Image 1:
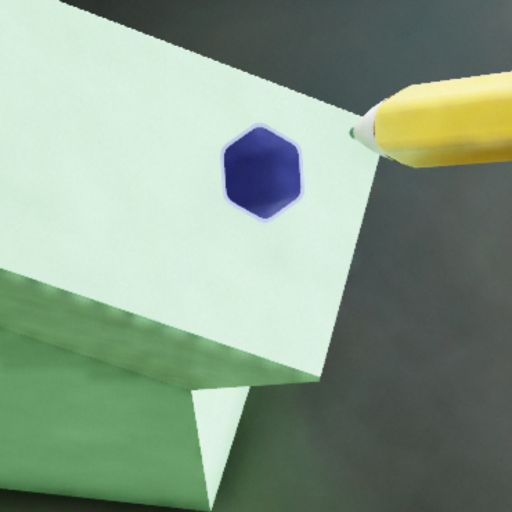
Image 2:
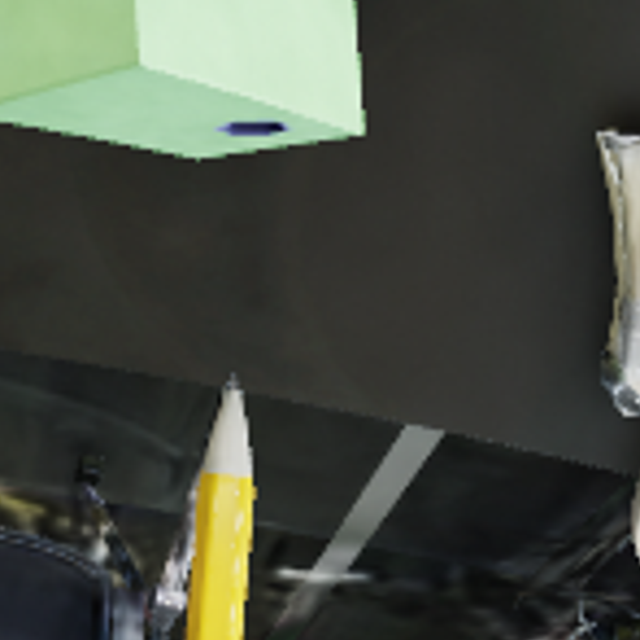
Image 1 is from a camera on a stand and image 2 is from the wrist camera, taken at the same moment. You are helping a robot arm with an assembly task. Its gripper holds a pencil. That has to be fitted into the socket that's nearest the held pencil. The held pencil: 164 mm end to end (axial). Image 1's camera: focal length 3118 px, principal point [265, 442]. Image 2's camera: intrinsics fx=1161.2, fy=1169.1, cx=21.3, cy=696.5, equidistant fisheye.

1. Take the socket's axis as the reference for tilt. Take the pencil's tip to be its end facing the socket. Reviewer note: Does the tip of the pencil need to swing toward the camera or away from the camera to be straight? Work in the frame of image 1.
The tip needs to swing 5° toward the camera.
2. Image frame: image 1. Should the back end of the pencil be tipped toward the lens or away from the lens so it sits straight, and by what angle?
Away from the lens, 5°
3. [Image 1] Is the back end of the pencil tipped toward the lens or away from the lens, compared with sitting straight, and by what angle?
Toward the lens, 5°
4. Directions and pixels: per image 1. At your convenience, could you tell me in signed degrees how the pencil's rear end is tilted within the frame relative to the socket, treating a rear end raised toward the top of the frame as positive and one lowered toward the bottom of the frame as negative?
-3°
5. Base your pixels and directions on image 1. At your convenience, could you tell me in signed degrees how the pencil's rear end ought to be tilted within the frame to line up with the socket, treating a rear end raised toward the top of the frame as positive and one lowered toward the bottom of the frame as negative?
+3°
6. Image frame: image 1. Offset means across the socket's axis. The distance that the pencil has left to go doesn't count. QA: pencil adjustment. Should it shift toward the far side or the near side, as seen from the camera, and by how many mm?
Far side, 5 mm
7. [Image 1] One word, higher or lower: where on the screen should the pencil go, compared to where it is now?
lower
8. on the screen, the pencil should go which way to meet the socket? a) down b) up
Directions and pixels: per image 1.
a
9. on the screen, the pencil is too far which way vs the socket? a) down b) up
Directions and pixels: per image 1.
b
